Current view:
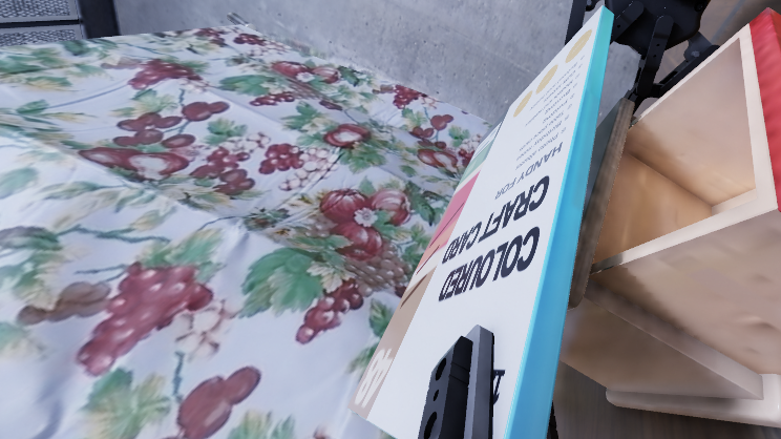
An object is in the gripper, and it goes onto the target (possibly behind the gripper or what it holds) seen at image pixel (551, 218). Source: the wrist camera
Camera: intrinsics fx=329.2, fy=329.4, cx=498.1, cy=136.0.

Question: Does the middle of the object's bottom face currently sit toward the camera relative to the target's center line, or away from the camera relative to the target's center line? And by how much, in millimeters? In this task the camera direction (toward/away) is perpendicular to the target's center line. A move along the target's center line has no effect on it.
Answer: Unclear from this view: somewhere between 5.0 mm toward and 13.0 mm away. I'd look again from closer, or from another side.
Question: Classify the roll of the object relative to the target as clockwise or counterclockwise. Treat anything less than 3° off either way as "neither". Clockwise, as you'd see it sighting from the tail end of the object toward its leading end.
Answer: counterclockwise
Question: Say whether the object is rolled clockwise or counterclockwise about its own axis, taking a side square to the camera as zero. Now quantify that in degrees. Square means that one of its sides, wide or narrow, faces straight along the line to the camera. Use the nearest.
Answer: counterclockwise, 33°
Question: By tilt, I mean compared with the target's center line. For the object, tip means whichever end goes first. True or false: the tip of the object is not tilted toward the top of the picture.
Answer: True
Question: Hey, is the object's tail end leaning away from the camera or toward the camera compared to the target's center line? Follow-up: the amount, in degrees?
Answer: toward, 15°
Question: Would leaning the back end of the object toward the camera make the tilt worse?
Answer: Yes
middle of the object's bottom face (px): (497, 201)
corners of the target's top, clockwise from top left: (623, 93), (560, 294), (487, 331), (548, 188)
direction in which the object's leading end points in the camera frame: [0.82, 0.55, 0.18]
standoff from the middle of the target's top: 42.0 mm
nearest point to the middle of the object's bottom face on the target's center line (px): (502, 191)
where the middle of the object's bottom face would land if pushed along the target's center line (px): (546, 228)
